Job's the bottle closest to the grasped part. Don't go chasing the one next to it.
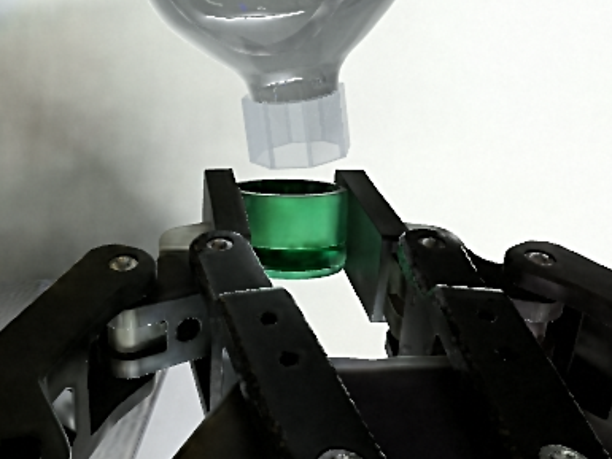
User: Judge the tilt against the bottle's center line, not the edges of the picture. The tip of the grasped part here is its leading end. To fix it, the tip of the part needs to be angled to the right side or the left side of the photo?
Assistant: It needs to be angled to the left side.
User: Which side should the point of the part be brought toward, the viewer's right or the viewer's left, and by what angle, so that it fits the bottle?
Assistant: The viewer's left, 7°
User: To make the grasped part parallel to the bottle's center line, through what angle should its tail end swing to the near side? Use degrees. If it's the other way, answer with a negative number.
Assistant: -11
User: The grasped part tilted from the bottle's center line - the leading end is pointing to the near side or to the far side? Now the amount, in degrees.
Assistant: Far side, 11 deg
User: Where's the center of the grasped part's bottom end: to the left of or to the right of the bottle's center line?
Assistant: Left
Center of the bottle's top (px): (300, 154)
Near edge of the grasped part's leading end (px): (288, 195)
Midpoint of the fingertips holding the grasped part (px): (280, 204)
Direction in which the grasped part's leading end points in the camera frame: [-0.01, -1.00, -0.05]
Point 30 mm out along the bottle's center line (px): (313, 265)
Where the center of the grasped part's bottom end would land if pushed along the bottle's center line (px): (282, 155)
